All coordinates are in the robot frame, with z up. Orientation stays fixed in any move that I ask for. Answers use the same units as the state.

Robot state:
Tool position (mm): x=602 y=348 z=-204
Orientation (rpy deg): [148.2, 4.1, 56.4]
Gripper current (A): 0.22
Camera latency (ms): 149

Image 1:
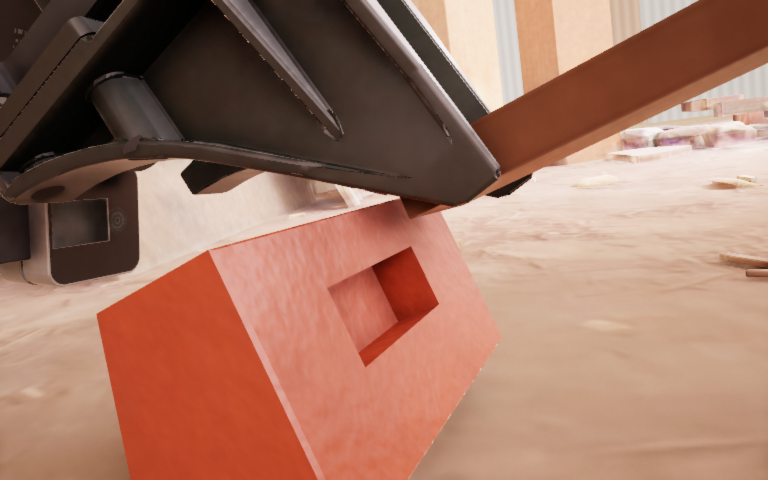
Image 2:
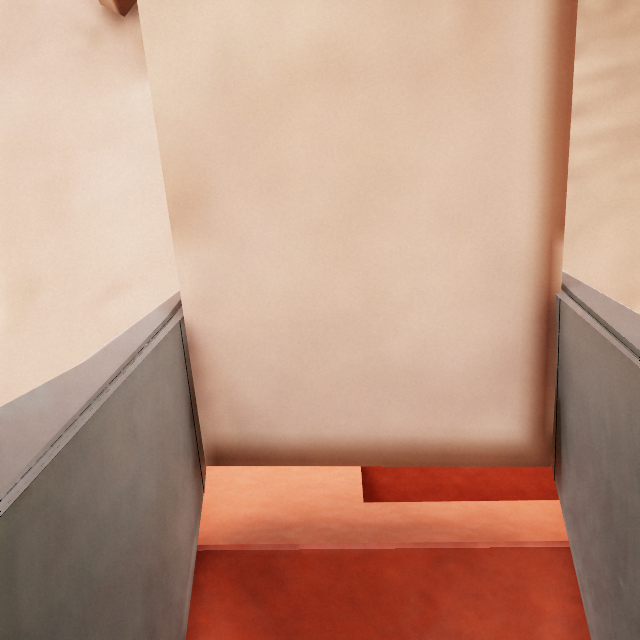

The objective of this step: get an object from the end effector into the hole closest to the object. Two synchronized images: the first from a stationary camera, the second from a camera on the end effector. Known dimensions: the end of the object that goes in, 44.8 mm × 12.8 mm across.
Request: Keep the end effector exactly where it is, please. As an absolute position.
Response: x=602 y=348 z=-204
